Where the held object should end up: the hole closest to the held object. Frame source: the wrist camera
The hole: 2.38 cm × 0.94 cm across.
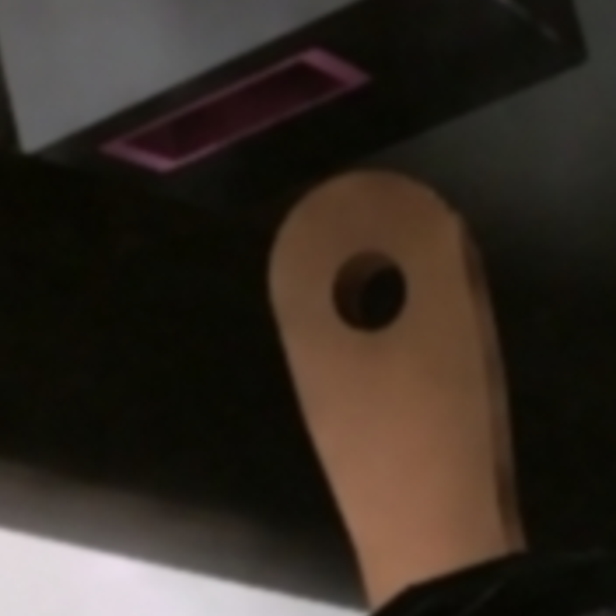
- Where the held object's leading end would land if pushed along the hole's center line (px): (334, 108)
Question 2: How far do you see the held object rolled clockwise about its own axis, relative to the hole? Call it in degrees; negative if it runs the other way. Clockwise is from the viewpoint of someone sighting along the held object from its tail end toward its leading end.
10
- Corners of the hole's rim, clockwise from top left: (119, 142), (301, 59), (350, 84), (175, 162)
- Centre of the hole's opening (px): (235, 113)
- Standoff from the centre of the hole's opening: 9.0 mm
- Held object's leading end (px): (353, 183)
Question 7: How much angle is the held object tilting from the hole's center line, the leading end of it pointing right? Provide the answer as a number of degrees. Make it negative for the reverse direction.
0
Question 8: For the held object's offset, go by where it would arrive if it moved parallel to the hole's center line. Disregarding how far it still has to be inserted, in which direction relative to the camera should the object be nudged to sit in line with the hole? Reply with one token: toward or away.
toward
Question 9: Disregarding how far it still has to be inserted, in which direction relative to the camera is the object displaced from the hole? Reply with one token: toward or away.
away
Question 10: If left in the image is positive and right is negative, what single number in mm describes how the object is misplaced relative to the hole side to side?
-10.6 mm
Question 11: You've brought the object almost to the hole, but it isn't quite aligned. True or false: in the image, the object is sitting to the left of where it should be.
False
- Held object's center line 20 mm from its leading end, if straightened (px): (397, 354)
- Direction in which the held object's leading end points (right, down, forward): [-0.26, -0.96, 0.13]
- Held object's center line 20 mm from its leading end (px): (395, 354)
